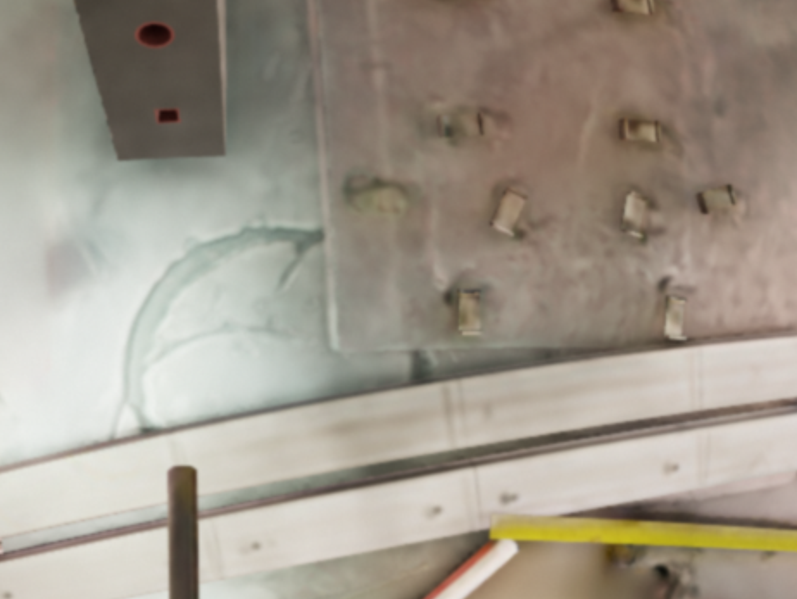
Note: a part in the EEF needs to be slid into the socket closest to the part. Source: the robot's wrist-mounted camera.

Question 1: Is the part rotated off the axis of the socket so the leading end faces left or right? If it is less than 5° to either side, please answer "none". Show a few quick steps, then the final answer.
Leading end at [182, 467]
20 mm back along its center line: [183, 566]
If it were straight, that would be at [182, 566]
The difference has a component of 1.3 px right
At about 5.03 px/mm, that's 1.3 / 5.03 = 0.3 mm
Its back end leans asin(0.3 / 20) = 1° that way, so its leading end points left
Final answer: none
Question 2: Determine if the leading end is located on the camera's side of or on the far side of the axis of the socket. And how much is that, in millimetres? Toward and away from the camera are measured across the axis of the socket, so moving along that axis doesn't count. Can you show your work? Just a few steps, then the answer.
Leading end at [182, 467], socket at [154, 35]
Gap along the axis ≈ 112.2 mm
Pushed straight in, it lands at [189, 43]
Its miss has a component of 7.4 px away from the camera
Scale that way ≈ 2.56 px/mm
Offset = 7.4 / 2.56 = 2.9 mm
Final answer: 2.9 mm to the far side
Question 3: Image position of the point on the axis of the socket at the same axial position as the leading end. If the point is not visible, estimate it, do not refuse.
[139, 464]
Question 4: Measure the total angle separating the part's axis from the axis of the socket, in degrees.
2
